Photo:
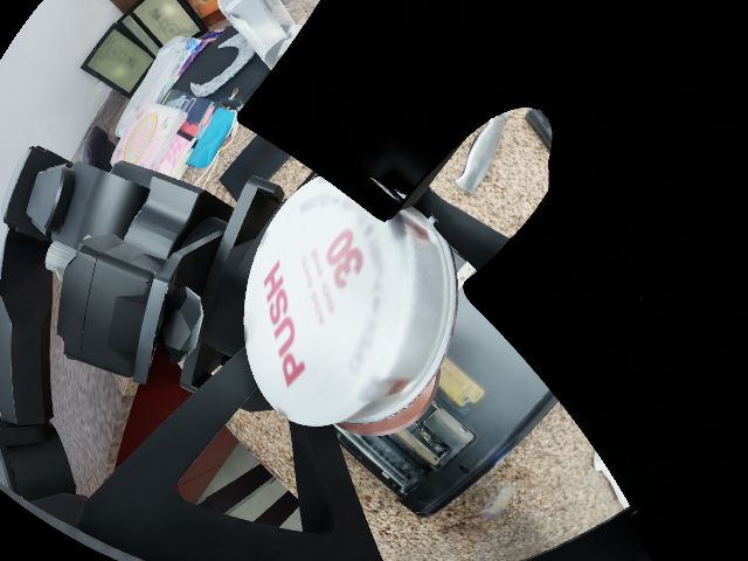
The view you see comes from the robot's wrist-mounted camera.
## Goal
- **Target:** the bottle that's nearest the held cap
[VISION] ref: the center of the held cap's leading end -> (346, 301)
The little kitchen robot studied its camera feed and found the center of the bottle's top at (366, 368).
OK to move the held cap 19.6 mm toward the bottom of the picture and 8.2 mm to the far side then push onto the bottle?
No. Tilt the held cap's back end 12 deg toward the bottom of the picture and 24 deg to the near side, pivoting on its leading end. Then make that move, and slide it straight on.
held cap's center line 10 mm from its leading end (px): (314, 295)
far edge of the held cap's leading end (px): (282, 334)
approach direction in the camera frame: [0.25, 0.12, 0.96]
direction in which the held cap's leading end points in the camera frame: [0.65, 0.20, 0.73]
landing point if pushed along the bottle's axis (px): (374, 306)
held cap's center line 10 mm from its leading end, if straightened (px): (331, 299)
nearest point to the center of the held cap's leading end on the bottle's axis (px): (335, 385)
